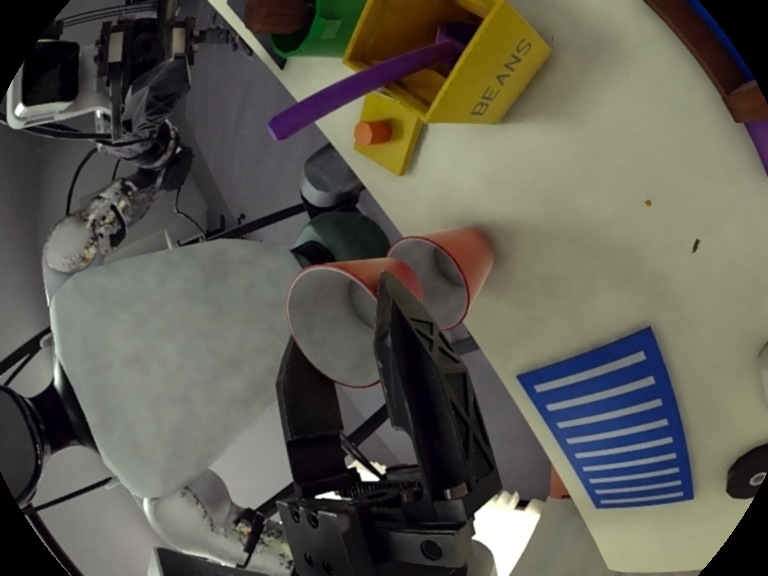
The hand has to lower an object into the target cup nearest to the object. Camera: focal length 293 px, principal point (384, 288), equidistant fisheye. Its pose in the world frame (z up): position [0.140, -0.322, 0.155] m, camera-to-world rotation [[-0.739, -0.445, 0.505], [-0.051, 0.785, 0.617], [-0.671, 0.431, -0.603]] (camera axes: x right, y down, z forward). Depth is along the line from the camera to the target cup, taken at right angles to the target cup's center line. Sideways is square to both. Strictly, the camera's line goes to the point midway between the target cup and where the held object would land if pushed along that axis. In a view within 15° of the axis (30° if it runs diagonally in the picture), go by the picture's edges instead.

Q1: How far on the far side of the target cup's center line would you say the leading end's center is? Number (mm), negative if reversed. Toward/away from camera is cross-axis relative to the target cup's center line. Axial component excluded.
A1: 11.5

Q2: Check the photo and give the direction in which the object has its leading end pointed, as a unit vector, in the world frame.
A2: [0.21, 0.24, -0.95]

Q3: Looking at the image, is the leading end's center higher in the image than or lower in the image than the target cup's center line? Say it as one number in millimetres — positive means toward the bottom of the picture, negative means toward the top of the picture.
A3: -7.7

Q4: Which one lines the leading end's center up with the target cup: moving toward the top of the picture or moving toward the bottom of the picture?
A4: Down

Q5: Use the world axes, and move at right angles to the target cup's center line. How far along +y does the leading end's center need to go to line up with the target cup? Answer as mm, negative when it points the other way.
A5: -4.8

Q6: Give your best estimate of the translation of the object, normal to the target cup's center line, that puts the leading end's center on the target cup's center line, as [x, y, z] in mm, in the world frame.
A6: [-12.9, -4.8, 0.0]

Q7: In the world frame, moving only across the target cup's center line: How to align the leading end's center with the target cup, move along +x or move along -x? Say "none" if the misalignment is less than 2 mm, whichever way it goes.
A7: -x

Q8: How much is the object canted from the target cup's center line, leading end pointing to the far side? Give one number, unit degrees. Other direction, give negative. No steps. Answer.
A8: 18

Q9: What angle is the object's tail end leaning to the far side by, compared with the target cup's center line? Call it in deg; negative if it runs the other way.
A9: -18
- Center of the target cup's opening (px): (423, 286)
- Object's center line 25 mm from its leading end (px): (367, 307)
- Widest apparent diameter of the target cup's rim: 97 px
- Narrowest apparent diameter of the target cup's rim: 68 px
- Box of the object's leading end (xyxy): [362, 257, 423, 321]
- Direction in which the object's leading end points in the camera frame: [0.47, -0.31, 0.83]
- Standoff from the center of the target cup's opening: 9.6 mm
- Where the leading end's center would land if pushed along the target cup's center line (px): (403, 282)
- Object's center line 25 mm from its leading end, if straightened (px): (357, 313)
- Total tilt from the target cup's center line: 19 deg
